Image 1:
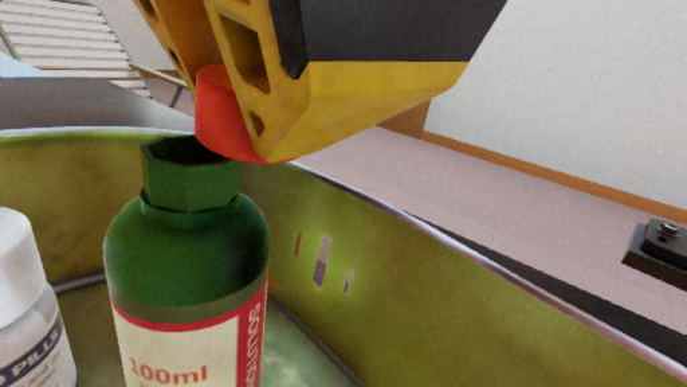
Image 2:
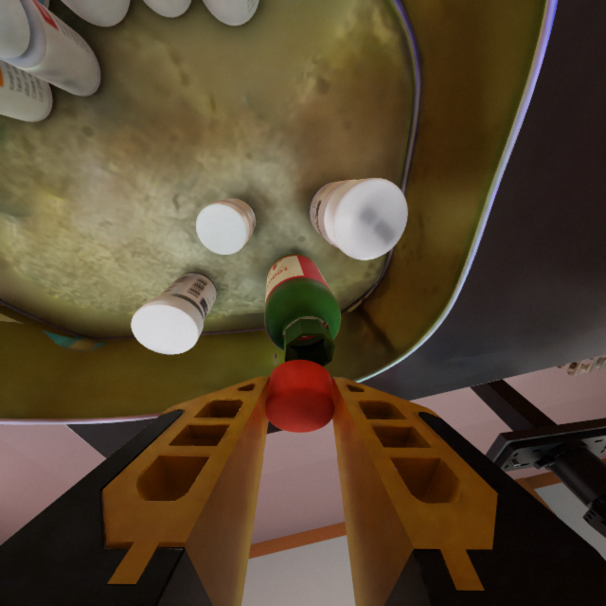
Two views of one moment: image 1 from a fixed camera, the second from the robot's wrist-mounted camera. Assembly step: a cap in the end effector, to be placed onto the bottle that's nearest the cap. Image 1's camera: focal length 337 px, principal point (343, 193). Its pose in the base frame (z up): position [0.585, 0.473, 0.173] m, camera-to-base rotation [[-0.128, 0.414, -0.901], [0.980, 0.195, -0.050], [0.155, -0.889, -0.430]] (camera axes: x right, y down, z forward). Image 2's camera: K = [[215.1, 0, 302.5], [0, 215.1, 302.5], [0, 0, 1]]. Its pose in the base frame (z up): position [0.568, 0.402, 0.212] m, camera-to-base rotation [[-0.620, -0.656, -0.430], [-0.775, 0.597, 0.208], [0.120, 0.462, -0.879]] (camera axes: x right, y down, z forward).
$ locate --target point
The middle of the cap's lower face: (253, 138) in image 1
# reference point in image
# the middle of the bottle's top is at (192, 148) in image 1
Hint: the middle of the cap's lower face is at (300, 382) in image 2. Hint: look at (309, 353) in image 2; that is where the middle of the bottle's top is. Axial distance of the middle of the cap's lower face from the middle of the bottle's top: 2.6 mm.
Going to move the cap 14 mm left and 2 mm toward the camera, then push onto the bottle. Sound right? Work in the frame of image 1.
Not yet. Tilt the cap's rear end 4° left and 6° away from the camera, pivoting on its leading end. Then make that move, and guide it straight on.
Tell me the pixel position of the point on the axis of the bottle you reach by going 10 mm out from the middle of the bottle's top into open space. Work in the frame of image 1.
(190, 106)
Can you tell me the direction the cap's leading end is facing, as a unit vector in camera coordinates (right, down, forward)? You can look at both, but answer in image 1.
[-0.25, 0.83, 0.49]
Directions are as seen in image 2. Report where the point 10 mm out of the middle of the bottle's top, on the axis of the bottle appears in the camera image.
(313, 371)
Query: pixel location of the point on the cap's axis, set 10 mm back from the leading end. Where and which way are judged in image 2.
(299, 402)
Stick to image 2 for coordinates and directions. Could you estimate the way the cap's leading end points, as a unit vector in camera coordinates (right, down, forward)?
[0.00, -0.48, 0.88]
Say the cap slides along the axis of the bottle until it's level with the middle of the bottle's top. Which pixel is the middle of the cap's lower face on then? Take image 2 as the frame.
(299, 377)
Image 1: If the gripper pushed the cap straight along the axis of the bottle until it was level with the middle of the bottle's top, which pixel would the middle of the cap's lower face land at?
(252, 148)
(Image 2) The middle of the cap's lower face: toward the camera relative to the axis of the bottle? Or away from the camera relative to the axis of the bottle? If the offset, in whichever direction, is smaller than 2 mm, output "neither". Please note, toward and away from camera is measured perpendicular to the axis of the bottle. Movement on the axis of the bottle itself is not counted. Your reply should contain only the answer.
away
